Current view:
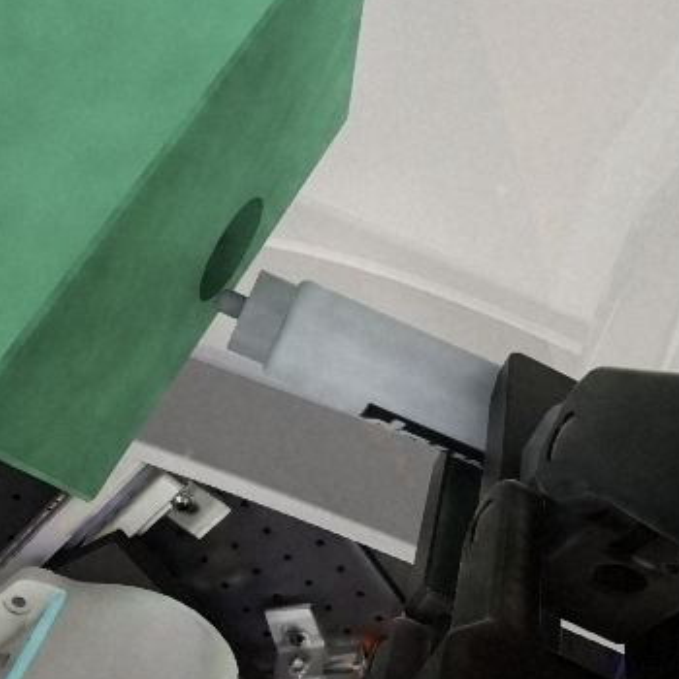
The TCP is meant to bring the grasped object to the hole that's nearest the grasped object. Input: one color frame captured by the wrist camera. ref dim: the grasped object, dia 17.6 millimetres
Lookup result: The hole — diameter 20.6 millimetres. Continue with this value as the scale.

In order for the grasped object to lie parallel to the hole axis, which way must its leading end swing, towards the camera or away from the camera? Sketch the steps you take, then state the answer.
If it were straight, the grasped object would be seen about 76° from end-on
It's seen about 87° from end-on
Its rear end leans 87 - 76 = 11° away from the camera, so its leading end points towards the camera
=> Away
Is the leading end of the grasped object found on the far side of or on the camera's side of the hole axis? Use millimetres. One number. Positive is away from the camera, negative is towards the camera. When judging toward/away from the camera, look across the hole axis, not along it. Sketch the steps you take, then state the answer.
Leading end at (215, 296), hole at (232, 249)
Gap along the axis ≈ 3.6 mm
Pushed straight in, it lands at (196, 286)
Its miss has a component of 12.5 px towards the camera
Scale that way ≈ 1.56 px/mm
Offset = 12.5 / 1.56 = 8.0 mm
=> -8.0
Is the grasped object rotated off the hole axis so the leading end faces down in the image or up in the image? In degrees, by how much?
Down, 5 deg
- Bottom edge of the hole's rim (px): (202, 301)
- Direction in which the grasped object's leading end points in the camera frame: [-0.90, -0.41, -0.14]
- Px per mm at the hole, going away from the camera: 1.5
